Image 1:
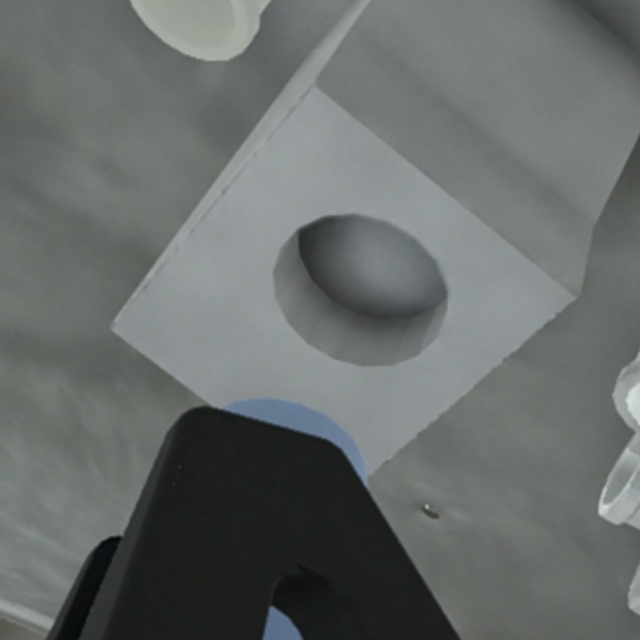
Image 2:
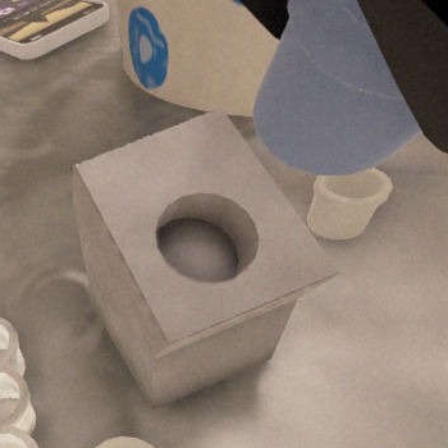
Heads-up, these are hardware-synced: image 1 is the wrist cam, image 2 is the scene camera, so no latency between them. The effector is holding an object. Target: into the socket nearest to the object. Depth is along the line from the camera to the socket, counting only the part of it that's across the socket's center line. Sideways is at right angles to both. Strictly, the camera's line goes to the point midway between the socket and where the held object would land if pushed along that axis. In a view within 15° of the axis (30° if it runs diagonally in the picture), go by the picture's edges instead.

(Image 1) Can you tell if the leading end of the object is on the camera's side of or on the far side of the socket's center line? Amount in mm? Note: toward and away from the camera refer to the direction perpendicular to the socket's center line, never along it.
3.6 mm to the camera's side
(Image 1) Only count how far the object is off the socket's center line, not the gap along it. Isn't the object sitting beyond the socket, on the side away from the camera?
No
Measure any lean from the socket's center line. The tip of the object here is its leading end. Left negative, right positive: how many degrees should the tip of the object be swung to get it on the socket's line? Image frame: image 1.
6°
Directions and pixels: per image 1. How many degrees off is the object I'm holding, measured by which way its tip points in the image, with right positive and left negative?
-6°
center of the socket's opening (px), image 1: (359, 292)
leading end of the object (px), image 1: (277, 465)
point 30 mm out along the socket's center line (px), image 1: (284, 456)
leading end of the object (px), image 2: (326, 115)
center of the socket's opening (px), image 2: (206, 236)
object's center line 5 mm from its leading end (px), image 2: (351, 83)
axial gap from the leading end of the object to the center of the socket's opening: 35.4 mm
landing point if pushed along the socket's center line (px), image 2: (220, 247)
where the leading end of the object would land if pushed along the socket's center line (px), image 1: (368, 268)
